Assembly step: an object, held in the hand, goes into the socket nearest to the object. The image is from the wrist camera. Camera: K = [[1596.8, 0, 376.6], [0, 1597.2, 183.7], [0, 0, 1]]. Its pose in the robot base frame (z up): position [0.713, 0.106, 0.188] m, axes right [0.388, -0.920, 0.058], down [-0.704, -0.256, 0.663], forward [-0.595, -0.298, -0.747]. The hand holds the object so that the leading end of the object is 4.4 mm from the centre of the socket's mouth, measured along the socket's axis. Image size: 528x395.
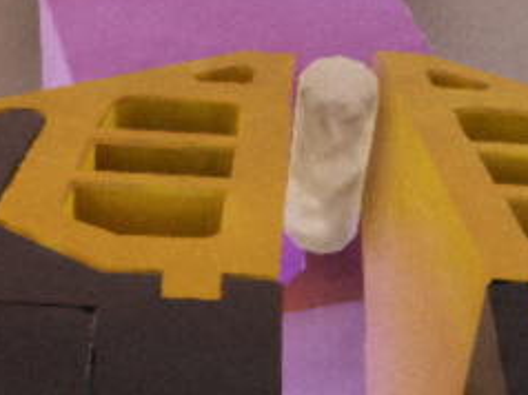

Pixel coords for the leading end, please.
(319, 230)
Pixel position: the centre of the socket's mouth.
(249, 251)
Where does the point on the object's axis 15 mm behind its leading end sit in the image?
(332, 135)
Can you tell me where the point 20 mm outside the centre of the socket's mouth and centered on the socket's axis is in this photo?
(258, 106)
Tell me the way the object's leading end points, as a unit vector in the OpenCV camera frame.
[-0.11, 0.65, 0.75]
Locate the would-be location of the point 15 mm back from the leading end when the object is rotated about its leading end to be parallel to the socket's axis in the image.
(330, 120)
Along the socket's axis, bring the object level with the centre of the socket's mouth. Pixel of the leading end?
(316, 260)
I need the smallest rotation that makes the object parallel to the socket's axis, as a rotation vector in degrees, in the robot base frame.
[-2, 8, 0]
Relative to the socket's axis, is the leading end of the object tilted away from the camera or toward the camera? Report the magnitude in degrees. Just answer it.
8° away
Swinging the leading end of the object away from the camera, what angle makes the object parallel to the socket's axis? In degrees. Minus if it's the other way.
-8
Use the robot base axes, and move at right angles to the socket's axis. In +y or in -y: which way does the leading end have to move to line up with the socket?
+y
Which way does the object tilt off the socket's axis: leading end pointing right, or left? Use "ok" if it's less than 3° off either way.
ok
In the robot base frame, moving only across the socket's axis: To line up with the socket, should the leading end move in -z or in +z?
-z
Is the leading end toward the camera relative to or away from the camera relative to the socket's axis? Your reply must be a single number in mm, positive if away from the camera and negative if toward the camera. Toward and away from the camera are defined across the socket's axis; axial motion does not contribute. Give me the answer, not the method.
-0.5
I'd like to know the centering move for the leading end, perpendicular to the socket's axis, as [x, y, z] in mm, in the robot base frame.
[-2.1, 6.9, -1.0]
